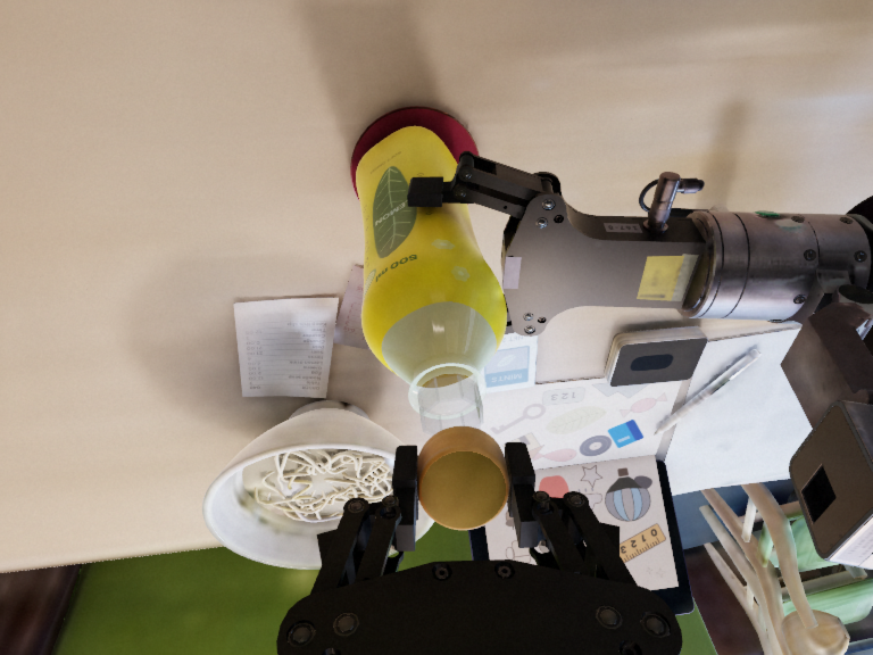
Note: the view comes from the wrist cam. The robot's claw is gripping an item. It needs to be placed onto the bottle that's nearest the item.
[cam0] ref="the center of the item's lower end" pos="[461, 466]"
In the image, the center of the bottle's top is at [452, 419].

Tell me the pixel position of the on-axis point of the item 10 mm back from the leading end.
[462, 480]
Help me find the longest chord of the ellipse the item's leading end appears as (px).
88
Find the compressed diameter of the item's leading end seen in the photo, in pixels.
81
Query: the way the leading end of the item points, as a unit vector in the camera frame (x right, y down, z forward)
[-0.01, -0.21, 0.98]
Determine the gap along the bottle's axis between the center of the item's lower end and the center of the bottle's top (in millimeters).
21.4
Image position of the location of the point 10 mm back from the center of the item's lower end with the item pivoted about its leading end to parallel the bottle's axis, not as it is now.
[465, 491]
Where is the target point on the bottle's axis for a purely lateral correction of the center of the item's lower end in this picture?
[460, 466]
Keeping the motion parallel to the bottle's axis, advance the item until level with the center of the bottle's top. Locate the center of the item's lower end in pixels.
[452, 420]
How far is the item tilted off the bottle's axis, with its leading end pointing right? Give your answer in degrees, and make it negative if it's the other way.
1.7
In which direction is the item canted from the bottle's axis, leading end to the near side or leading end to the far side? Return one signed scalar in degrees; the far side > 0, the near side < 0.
29.1
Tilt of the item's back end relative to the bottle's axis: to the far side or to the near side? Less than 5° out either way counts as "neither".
near side
